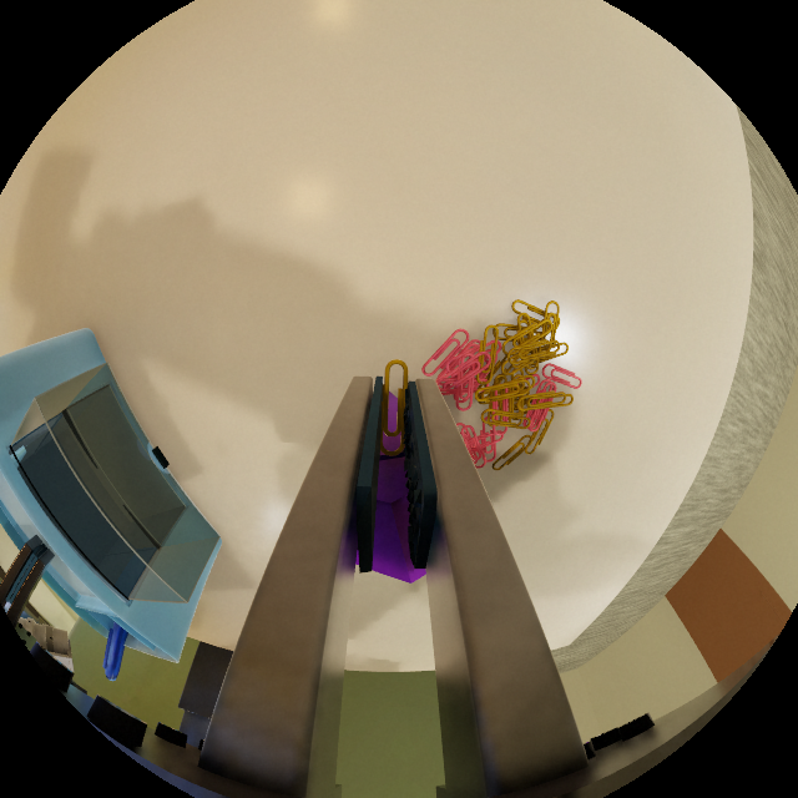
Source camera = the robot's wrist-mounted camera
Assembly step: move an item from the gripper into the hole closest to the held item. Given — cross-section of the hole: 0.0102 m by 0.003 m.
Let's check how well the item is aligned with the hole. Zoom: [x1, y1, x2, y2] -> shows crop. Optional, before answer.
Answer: [300, 350, 450, 500]
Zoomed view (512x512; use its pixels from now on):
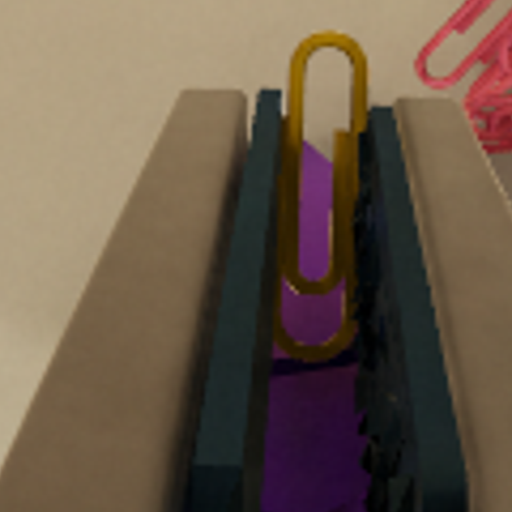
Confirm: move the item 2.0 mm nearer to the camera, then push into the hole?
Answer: Not yet. That move goes the wrong way. Tilt the item's rear end 14 degrees to the left and 19 degrees nearer to the camera, pivoting on its leading end. Move the item 2.0 mm further from the camera. Then guide it straight in.
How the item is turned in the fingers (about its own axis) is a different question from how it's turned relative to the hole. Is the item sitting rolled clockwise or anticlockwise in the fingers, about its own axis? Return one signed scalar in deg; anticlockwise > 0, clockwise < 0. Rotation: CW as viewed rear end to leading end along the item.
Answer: -1
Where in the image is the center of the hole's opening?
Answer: [304, 363]
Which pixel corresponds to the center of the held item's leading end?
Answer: [310, 362]
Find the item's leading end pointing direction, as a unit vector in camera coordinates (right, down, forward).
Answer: [-0.04, 1.00, 0.03]
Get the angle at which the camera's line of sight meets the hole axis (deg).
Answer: 58
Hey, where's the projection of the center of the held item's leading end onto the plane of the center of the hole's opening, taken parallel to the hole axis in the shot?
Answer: [312, 373]
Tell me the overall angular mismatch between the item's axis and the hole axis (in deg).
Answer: 23
